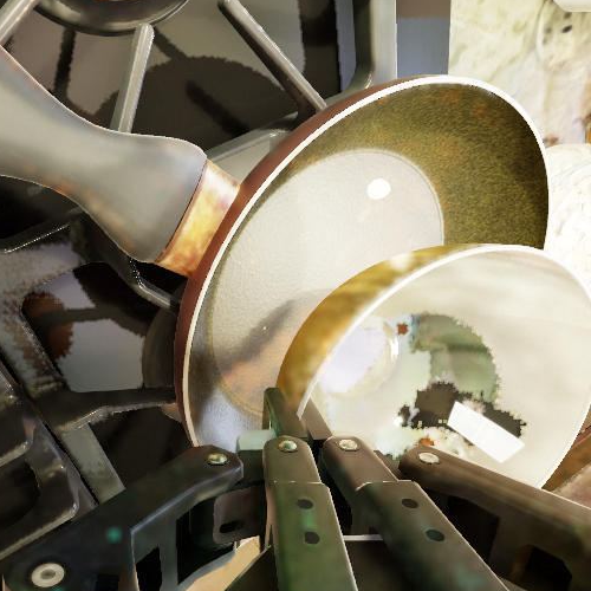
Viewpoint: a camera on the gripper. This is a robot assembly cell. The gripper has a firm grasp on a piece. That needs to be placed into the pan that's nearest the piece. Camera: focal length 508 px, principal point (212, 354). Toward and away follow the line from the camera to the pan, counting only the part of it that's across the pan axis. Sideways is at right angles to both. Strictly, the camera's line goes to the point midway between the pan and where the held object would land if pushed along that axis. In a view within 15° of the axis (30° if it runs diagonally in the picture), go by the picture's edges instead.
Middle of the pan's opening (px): (386, 330)
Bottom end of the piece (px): (357, 359)
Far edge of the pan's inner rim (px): (469, 391)
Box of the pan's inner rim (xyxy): [187, 84, 545, 500]
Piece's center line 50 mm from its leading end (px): (435, 415)
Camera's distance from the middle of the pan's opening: 24.2 cm
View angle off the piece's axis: 41°
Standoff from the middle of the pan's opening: 0.50 cm
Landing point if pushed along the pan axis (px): (350, 353)
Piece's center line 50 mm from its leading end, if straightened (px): (450, 426)
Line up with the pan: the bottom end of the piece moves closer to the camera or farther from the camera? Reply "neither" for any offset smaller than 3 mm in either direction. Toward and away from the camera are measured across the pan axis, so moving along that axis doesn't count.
Farther
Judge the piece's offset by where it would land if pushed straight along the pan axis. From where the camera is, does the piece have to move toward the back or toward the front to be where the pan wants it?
back
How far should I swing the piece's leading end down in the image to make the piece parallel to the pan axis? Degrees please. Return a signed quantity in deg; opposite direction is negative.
-1
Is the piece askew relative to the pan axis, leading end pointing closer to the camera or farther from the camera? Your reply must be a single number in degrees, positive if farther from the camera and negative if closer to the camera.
13
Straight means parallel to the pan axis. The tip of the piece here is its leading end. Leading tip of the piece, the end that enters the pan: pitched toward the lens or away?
Away
